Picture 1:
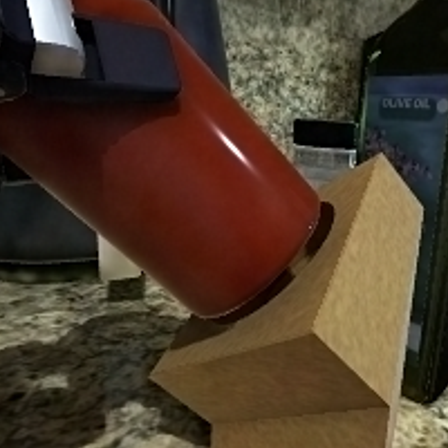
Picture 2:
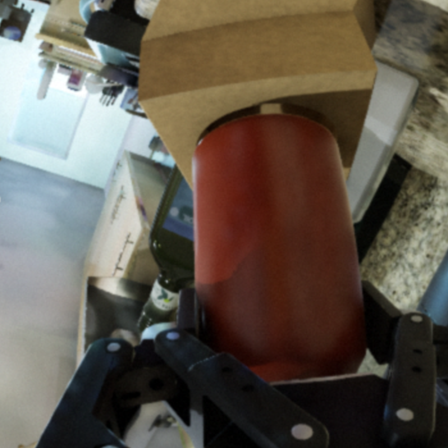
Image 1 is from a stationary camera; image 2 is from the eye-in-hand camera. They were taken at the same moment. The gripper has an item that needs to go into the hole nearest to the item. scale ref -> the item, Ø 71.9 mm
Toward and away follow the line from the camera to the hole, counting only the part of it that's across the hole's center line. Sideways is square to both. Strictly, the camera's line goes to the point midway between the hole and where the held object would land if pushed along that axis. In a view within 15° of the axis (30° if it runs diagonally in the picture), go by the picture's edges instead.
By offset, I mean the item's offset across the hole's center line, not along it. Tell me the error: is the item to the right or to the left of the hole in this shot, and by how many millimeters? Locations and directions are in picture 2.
To the left, 1.6 millimeters
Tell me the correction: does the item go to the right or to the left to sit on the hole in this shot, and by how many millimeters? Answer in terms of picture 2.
To the right, 1.6 millimeters
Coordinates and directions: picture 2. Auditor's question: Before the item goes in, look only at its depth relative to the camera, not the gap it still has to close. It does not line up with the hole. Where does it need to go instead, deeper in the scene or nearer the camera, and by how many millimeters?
Deeper in the scene, 4.5 mm
